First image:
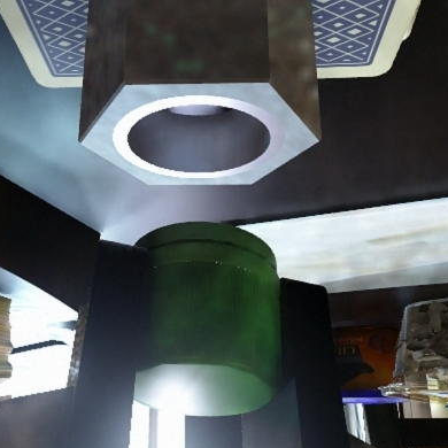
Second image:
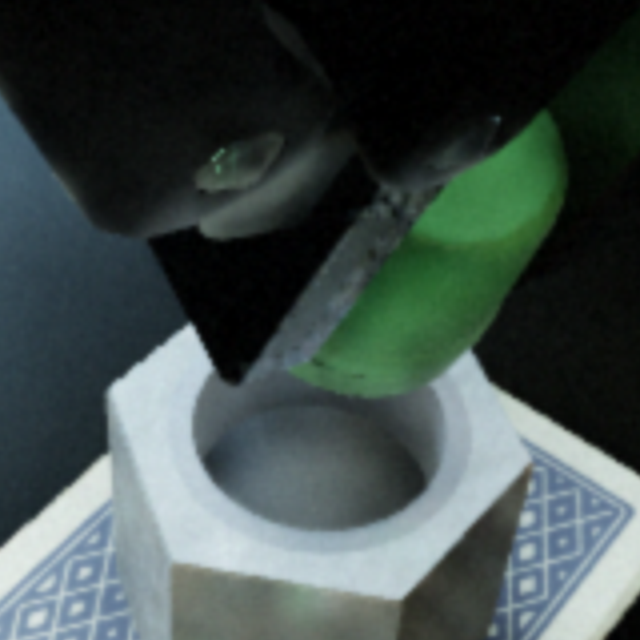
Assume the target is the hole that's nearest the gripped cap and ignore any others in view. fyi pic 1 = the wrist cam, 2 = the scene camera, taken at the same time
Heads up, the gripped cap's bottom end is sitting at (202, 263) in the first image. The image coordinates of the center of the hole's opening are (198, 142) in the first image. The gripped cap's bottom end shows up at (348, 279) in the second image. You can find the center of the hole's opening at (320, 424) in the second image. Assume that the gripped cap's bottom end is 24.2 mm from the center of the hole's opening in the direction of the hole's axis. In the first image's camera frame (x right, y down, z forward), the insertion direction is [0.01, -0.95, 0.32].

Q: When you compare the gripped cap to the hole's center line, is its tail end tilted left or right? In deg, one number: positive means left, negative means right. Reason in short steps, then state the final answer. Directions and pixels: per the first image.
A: Leading end at (202, 263)
20 mm back along its center line: (197, 375)
If it were straight, that would be at (202, 383)
The difference has a component of 4.3 px left
At about 6.43 px/mm, that's 4.3 / 6.43 = 0.7 mm
Its tail end leans asin(0.7 / 20) = 2° that way, so its leading end points right
=> 2
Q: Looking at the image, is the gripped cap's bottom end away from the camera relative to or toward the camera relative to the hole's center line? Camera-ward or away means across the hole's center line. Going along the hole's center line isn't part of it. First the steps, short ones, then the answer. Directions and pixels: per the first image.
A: The first image: leading end at (202, 263), hole at (198, 142)
The second image: leading end at (348, 279), hole at (320, 424)
Let g be the gap along the axis, d the offset away from the first image's camera, and s the offset to the right in the first image
s ≈ 0.7 mm
In the first image it looks 20.4 mm out along the axis: 0.88 g + 0.47 d = 20.4
In the second image it looks 1.3 mm across the axis (right is positive): -0.81 d - 0.58 s = 1.3
Solving: g = 24.3 mm, d = -2.1 mm
=> toward
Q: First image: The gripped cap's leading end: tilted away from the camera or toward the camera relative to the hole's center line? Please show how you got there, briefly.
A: If it were straight, the gripped cap would be seen about 74° from end-on
It's seen about 58° from end-on
Its tail end leans 74 - 58 = 16° toward the camera, so its leading end points away from the camera
=> away
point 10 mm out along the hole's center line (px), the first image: (198, 191)
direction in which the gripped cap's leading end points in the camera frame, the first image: [0.06, -0.83, 0.56]
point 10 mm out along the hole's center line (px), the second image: (326, 362)
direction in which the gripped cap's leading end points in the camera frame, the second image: [-0.31, 0.52, 0.80]
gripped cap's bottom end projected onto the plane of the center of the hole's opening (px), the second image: (330, 439)
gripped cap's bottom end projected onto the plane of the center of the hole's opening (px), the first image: (202, 137)
